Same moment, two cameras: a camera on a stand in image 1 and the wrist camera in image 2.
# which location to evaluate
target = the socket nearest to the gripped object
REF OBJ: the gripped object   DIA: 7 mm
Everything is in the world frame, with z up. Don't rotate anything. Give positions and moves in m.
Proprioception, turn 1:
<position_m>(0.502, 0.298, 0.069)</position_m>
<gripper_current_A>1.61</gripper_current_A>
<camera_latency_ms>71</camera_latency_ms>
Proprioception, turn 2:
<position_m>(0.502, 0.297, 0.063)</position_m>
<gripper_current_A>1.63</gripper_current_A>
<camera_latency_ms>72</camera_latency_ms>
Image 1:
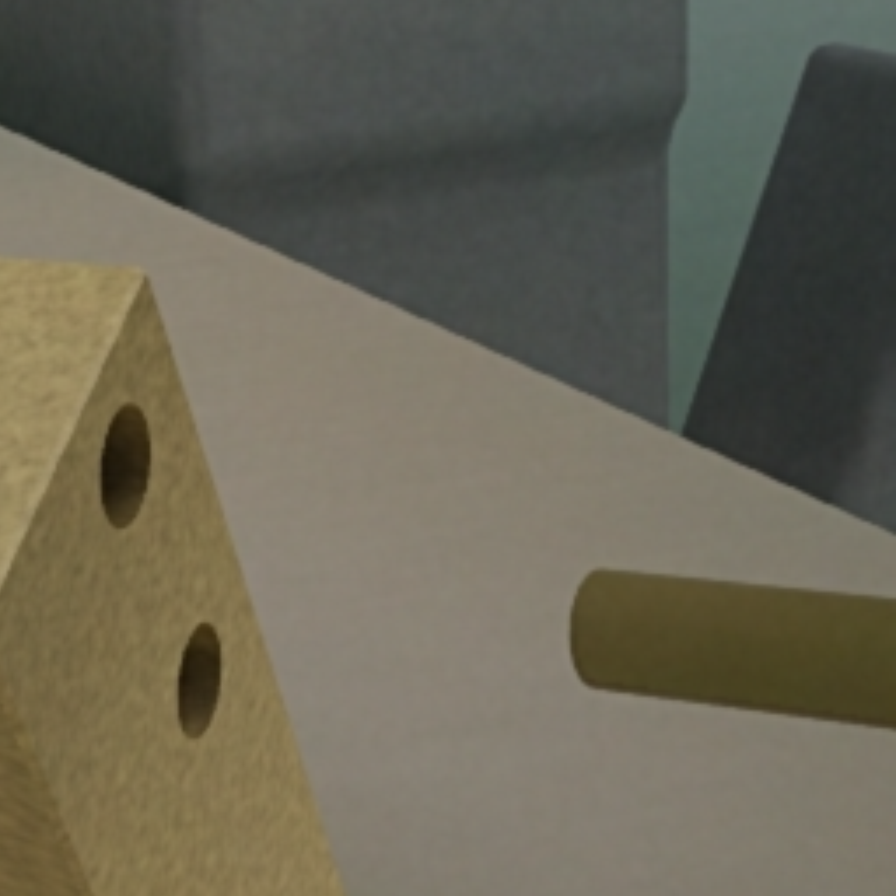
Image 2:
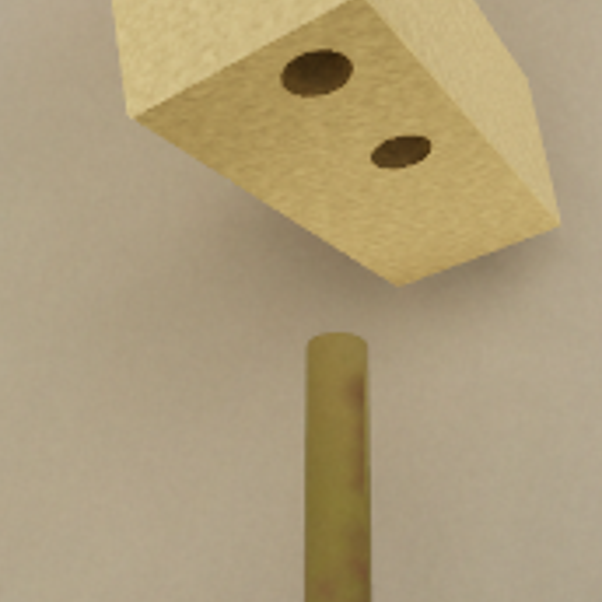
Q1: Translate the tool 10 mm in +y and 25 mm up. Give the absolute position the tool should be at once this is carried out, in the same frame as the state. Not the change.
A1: (0.502, 0.307, 0.088)

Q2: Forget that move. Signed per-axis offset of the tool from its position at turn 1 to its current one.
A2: (0.000, -0.001, -0.006)
